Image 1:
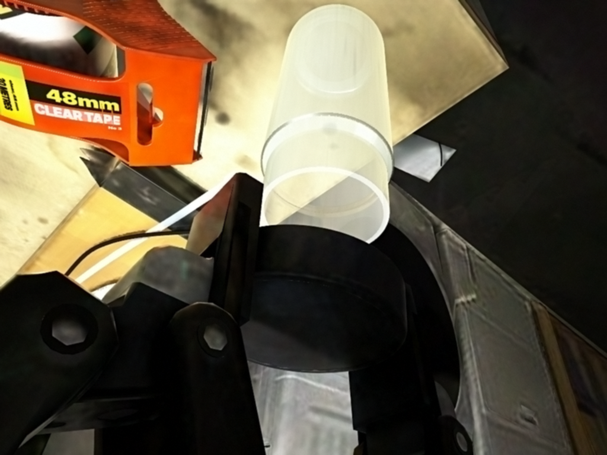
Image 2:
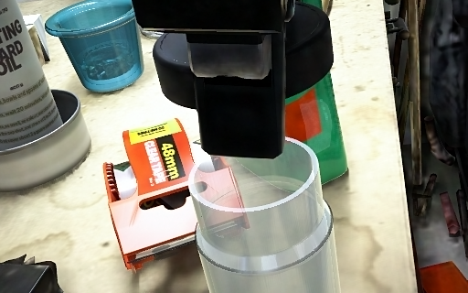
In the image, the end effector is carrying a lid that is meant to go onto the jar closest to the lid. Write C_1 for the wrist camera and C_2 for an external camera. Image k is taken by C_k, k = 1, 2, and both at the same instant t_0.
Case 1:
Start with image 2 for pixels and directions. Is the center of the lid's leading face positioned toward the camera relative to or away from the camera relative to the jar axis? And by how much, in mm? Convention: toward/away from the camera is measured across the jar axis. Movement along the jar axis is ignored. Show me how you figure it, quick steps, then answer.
Image 2: leading end at (246, 69), jar at (252, 170)
Image 1: leading end at (302, 288), jar at (323, 215)
Let g be the gap along the axis, d the offset away from image 2's camera, and s the offset to the right in image 2
s ≈ 3.7 mm
In image 2 it looks 29.2 mm out along the axis: 0.83 g + 0.56 d - 0.01 s = 29.2
In image 1 it looks -4.0 mm across the axis (right is positive): -0.88 d + 0.47 s = -4.0
Solving: g = 30.8 mm, d = 6.5 mm
=> away, 6.5 mm
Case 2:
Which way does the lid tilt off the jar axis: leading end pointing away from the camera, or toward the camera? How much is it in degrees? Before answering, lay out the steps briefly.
If it were straight, the lid would be seen about 66° from end-on
It's seen about 67° from end-on
Its tail end leans 67 - 66 = 1° away from the camera, so its leading end points toward the camera
=> toward, 1°
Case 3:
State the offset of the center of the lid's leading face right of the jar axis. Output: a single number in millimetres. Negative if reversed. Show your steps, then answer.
Leading end at (246, 69), jar at (252, 170)
Gap along the axis ≈ 30.9 mm
Pushed straight on, it lands at (262, 156)
Its miss has a component of 11.9 px right
Scale that way ≈ 3.18 px/mm
Offset = 11.9 / 3.18 = 3.7 mm
=> +3.7
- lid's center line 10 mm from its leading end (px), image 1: (297, 324)
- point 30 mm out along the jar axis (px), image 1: (317, 299)
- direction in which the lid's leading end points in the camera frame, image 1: [0.10, -0.76, 0.64]
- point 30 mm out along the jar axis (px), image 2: (235, 84)
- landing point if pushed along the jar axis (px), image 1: (310, 200)
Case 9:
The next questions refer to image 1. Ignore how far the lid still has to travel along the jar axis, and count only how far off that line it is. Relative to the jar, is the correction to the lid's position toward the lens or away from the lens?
Away from the lens
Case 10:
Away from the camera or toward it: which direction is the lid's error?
Toward the camera.
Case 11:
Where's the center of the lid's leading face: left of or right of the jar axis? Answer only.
left
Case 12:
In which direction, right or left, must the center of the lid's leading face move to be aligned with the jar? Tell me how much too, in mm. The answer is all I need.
right, 4.1 mm
